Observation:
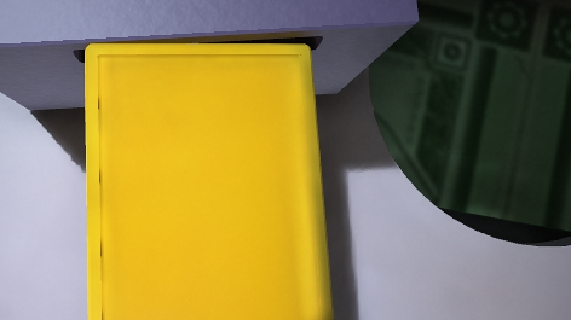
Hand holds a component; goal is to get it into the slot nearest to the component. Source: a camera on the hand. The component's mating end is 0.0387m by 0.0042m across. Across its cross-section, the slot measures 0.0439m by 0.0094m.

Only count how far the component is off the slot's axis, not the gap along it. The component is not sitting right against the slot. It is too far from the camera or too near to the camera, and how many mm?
Too near to the camera, by 5.1 mm.

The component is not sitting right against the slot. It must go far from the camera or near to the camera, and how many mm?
Far from the camera, by 5.1 mm.
